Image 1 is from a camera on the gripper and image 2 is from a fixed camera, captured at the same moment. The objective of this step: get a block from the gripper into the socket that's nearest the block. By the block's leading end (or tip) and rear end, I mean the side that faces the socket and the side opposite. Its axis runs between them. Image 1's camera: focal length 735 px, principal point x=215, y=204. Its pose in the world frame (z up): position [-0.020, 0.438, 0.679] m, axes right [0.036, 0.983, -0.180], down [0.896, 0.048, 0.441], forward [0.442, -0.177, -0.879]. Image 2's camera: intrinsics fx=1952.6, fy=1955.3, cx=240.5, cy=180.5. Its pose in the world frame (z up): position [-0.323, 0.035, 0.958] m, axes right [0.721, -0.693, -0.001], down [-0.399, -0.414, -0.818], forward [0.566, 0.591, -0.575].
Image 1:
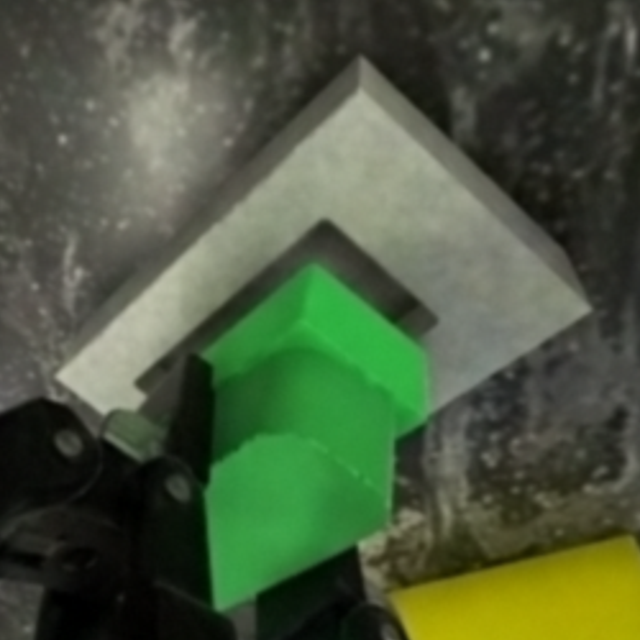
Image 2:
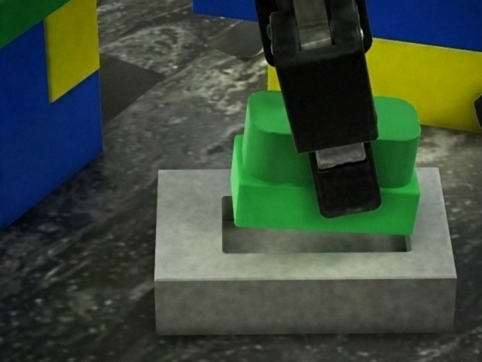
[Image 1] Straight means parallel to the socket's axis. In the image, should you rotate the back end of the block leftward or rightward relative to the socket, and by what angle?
Rightward, 3°
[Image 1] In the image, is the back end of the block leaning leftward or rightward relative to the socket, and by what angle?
Leftward, 3°
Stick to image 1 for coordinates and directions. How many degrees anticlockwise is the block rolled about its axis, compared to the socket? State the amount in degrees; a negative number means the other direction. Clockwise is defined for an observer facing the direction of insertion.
2
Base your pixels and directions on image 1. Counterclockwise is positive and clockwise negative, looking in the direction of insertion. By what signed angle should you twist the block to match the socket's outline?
-2°
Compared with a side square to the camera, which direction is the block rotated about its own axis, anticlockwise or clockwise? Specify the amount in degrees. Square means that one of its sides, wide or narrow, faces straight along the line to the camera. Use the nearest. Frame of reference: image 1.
Clockwise, 30 deg
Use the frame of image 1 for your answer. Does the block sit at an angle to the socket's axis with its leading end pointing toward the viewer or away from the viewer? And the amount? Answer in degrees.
Toward, 5 deg
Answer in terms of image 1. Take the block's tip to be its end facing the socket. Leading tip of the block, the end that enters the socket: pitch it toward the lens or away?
Away
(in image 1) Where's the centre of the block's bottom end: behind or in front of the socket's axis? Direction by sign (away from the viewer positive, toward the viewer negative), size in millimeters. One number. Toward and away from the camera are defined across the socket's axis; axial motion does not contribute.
2.2
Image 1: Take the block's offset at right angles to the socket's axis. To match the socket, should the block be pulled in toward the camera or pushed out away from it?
Pulled in
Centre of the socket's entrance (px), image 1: x=275, y=354
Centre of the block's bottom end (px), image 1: x=270, y=381
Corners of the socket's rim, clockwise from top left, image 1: x=131, y=383, x=325, y=215, x=442, y=321, x=236, y=466
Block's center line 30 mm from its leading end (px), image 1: x=243, y=495
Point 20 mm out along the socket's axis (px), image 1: x=265, y=415
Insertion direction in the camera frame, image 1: [0.18, -0.44, 0.88]
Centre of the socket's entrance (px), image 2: x=315, y=223
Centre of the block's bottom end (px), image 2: x=320, y=205
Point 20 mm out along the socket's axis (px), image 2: x=316, y=177
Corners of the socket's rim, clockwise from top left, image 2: x=221, y=195, x=404, y=194, x=412, y=251, x=222, y=253
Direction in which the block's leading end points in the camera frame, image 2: [-0.10, 0.82, 0.56]
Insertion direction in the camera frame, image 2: [0.00, 0.82, 0.58]
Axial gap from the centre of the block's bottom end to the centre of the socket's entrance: 6.9 mm
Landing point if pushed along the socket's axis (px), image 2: x=320, y=221
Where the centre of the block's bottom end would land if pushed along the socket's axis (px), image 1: x=274, y=362
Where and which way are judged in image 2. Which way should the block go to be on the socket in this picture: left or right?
left
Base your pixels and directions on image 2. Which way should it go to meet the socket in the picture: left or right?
Left
